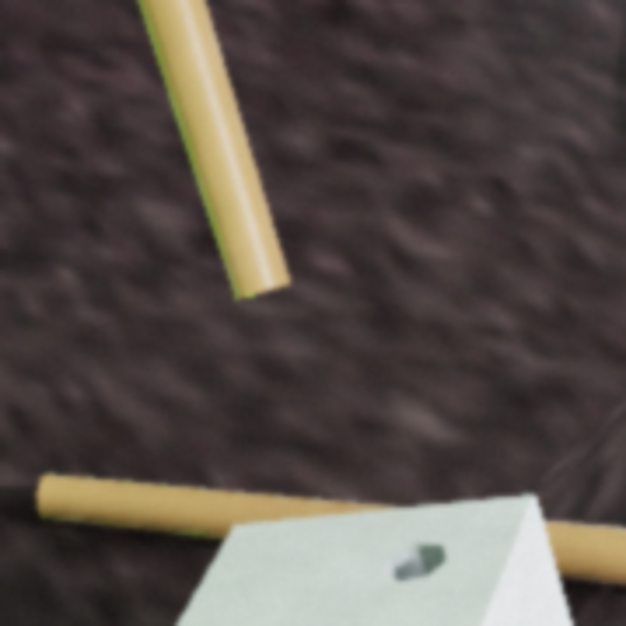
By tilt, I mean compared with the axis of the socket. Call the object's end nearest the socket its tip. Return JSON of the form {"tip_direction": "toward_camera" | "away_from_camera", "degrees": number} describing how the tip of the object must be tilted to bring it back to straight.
{"tip_direction": "away_from_camera", "degrees": 24}

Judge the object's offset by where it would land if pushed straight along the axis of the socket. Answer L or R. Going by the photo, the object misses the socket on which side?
L

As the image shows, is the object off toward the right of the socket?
No

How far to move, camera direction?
5.0 mm toward the camera.

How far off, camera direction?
5.0 mm too far from the camera.
